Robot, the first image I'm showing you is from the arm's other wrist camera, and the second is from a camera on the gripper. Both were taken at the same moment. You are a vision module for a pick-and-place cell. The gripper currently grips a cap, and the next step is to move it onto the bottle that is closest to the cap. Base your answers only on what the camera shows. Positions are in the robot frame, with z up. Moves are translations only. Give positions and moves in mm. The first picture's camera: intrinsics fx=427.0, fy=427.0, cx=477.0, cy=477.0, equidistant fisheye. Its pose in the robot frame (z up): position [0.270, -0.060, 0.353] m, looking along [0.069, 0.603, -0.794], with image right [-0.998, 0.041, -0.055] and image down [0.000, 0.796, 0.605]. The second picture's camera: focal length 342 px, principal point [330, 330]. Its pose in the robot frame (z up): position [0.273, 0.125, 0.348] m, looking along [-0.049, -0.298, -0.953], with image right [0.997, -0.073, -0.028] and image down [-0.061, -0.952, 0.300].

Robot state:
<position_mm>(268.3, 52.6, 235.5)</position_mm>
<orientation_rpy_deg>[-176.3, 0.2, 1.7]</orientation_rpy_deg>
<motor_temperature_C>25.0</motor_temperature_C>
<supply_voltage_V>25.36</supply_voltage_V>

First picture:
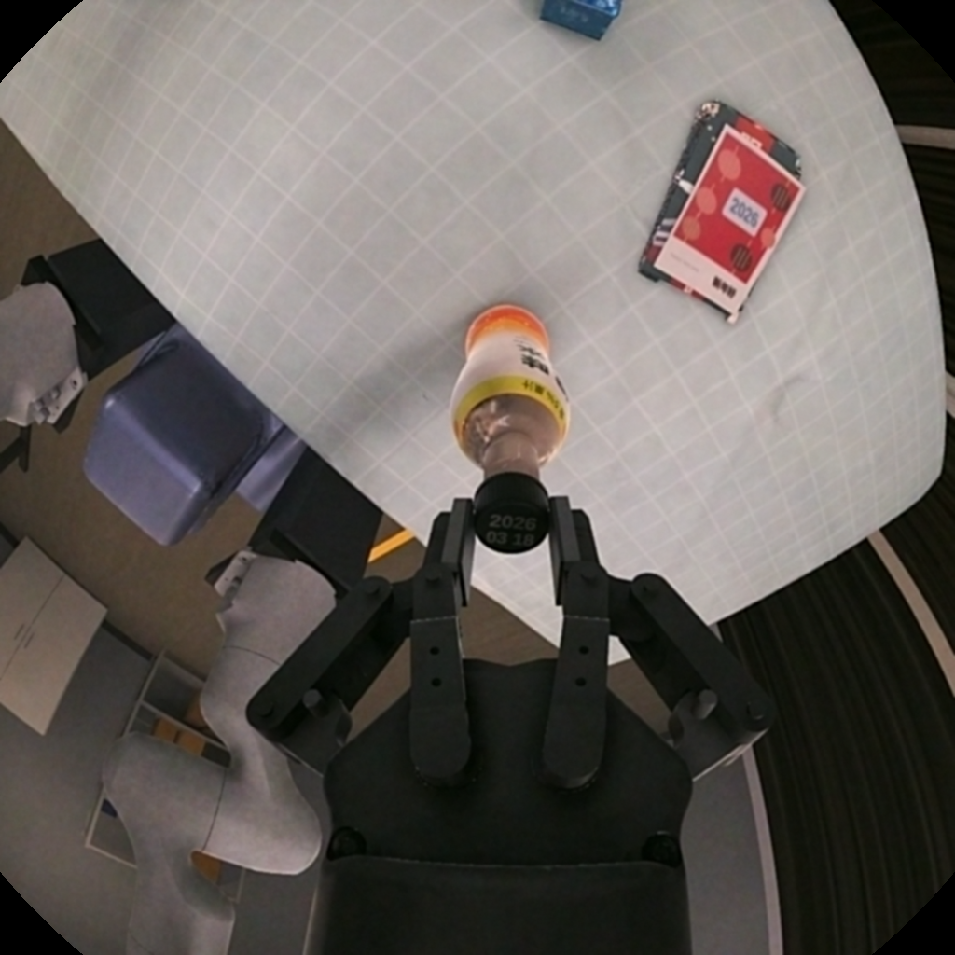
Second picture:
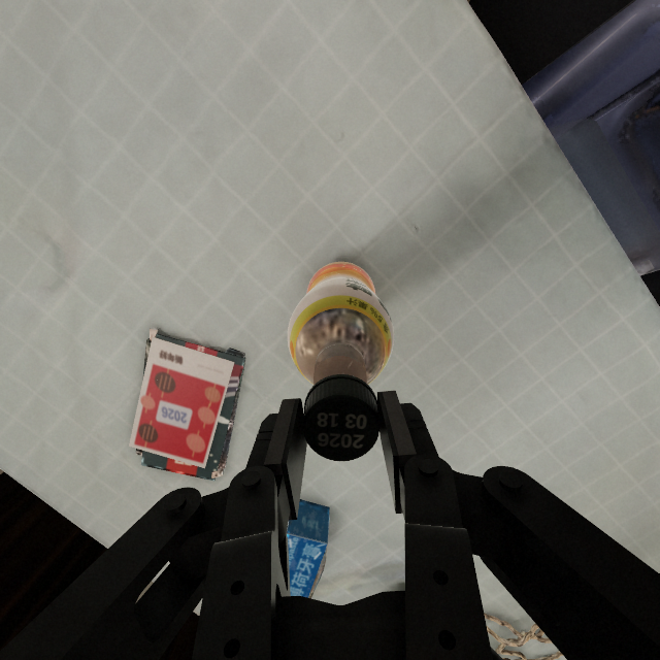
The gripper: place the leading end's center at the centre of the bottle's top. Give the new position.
(268.0, 55.8, 217.0)
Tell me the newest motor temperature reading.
25.0 C
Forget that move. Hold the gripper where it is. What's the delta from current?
(0.0, 0.0, 0.0)
